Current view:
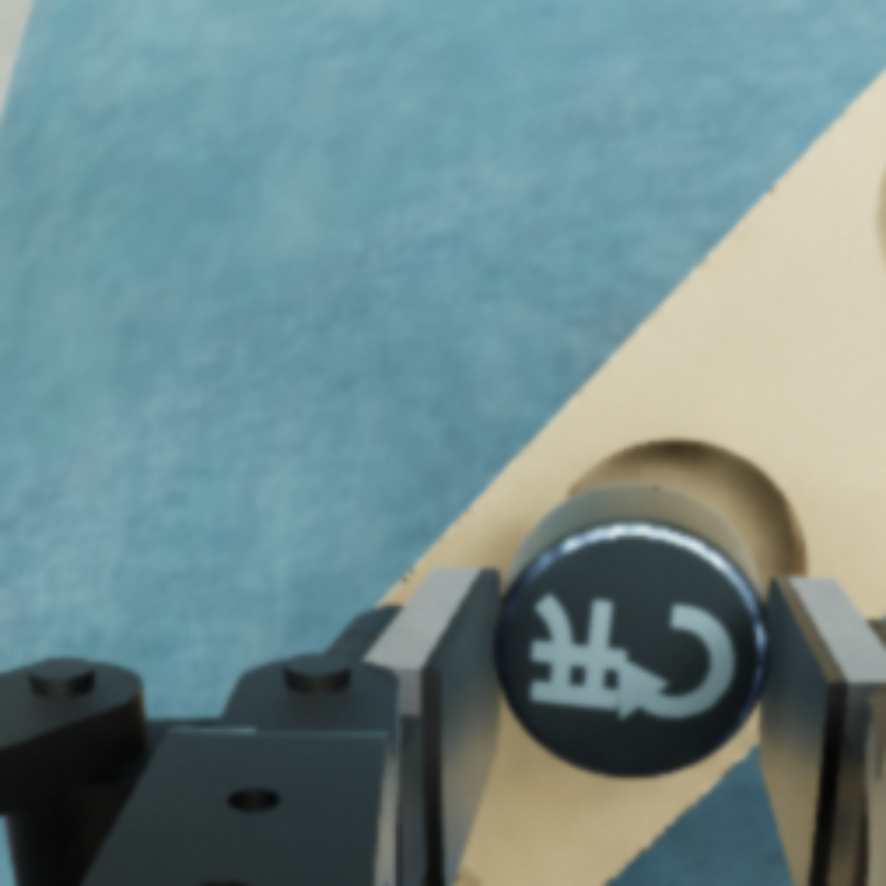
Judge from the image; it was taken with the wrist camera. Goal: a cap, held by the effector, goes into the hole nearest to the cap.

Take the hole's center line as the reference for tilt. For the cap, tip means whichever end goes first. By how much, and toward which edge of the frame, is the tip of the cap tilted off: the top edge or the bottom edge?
3° toward the top edge
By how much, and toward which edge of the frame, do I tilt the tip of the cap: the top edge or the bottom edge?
3° toward the bottom edge
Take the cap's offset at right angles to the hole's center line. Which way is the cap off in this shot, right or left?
It's off to the left.
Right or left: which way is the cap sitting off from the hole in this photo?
left
